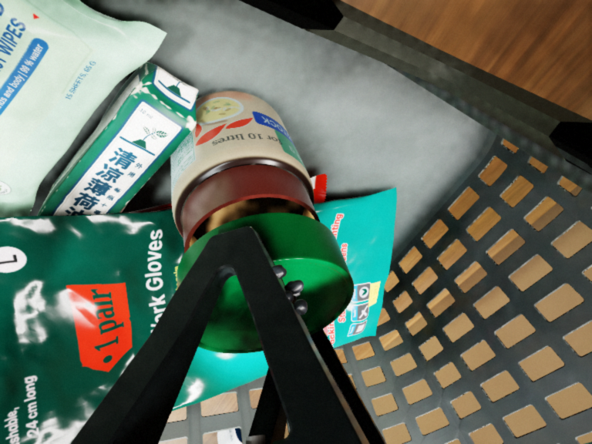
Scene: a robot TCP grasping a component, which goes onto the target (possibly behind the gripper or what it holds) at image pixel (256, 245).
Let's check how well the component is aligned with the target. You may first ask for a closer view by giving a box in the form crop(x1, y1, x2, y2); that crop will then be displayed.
crop(120, 120, 350, 350)
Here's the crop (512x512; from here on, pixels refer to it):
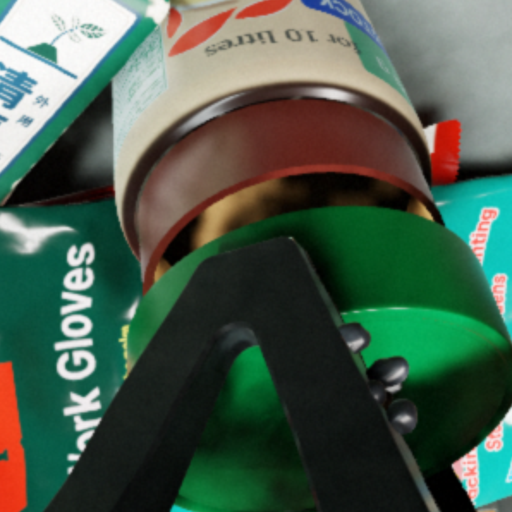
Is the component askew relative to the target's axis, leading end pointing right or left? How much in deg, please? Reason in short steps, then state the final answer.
Leading end at (315, 334)
10 mm back along its center line: (326, 379)
If it were straight, that would be at (327, 378)
The difference has a component of 1.3 px left
At about 5.64 px/mm, that's 1.3 / 5.64 = 0.2 mm
Its back end leans asin(0.2 / 10) = 1° that way, so its leading end points right
So: right, 1°
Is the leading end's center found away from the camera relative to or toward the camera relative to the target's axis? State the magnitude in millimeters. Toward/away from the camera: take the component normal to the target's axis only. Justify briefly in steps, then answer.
Leading end at (315, 334), target at (303, 280)
Gap along the axis ≈ 10.6 mm
Pushed straight on, it lands at (305, 291)
Its miss has a component of 11.0 px away from the camera
Scale that way ≈ 3.18 px/mm
Offset = 11.0 / 3.18 = 3.5 mm
So: away, 3.5 mm
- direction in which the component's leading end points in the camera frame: [-0.25, -0.71, 0.66]
